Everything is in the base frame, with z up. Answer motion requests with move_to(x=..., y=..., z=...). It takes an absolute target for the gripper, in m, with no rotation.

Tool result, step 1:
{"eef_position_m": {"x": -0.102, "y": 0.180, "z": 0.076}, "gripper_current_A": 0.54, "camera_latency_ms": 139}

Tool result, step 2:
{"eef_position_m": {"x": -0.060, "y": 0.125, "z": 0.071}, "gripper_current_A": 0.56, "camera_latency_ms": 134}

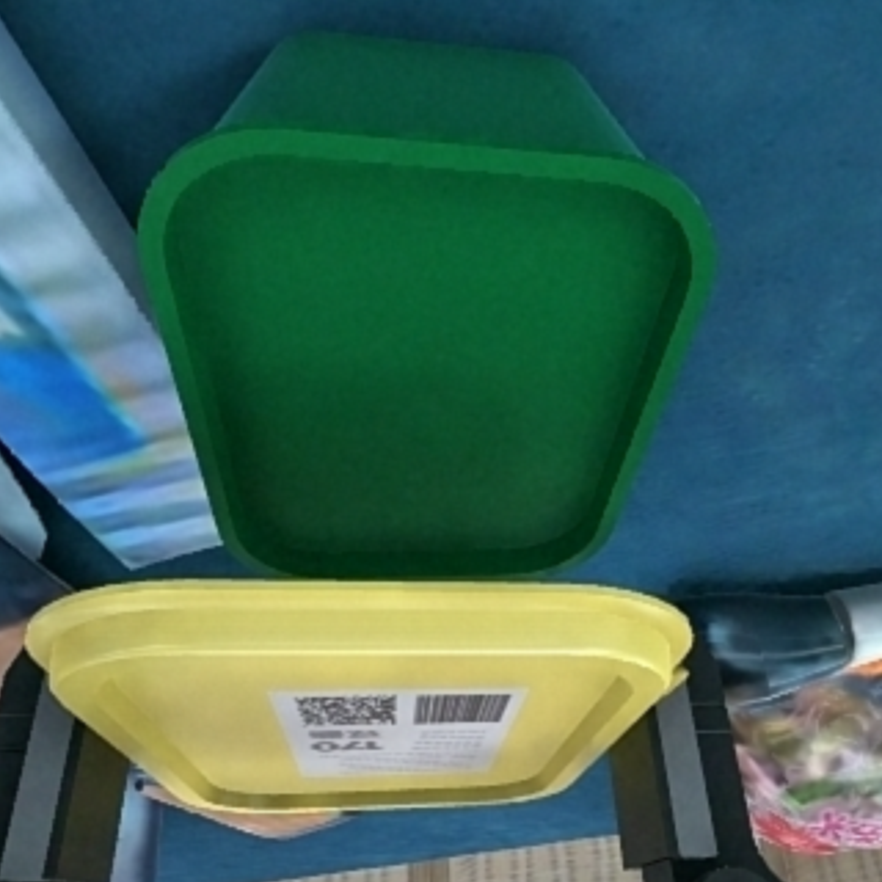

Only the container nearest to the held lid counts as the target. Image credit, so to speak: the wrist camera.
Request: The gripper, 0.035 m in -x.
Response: move_to(x=-0.095, y=0.125, z=0.071)
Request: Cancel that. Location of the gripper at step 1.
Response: {"x": -0.102, "y": 0.180, "z": 0.076}
